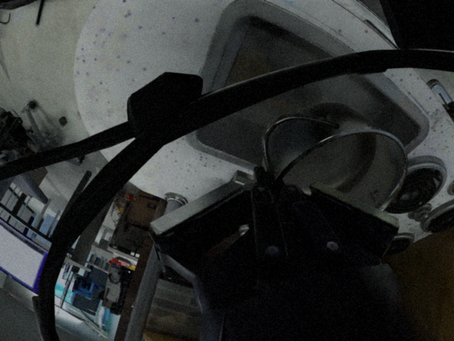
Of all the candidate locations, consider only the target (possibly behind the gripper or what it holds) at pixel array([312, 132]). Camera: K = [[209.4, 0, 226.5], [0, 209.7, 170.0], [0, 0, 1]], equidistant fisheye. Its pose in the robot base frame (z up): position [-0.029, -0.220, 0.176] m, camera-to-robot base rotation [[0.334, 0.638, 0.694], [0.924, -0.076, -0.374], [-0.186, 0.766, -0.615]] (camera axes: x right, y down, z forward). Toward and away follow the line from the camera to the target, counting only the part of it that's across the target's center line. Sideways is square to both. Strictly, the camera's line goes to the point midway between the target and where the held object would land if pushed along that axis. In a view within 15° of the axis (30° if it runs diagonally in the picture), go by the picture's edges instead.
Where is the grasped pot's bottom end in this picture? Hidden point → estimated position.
(318, 154)
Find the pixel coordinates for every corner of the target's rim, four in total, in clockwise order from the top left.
(240, 10), (423, 131), (339, 198), (193, 141)
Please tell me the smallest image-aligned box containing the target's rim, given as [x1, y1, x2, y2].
[193, 10, 423, 198]
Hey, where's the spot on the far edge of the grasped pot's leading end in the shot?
(323, 187)
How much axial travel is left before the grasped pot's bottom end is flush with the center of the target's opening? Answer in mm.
24 mm
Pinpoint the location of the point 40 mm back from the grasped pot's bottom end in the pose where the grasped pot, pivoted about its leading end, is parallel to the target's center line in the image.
(322, 187)
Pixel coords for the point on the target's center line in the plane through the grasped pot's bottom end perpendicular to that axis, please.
(315, 149)
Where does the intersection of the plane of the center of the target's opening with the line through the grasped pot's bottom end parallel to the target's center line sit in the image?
(316, 137)
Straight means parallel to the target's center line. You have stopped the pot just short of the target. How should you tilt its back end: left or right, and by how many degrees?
Left, 15°
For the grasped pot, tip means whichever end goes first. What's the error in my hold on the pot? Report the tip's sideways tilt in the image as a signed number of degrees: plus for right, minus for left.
-15°
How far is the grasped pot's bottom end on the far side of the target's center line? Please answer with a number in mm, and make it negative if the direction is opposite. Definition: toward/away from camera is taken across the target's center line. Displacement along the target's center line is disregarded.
8
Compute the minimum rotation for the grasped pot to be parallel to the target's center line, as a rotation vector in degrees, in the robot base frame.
[14, 6, 0]
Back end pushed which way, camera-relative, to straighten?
Away from the camera.
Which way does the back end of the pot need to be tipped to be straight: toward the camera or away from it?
The back end needs to be tipped away from the camera.
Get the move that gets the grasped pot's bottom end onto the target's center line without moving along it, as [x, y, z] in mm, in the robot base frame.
[-7.6, -3.2, 0.0]
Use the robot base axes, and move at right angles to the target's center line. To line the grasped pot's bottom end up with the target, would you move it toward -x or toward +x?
-x
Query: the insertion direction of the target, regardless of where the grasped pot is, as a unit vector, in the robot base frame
[0.00, 0.00, -1.00]
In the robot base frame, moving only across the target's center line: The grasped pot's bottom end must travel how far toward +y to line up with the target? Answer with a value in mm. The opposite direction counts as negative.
-3
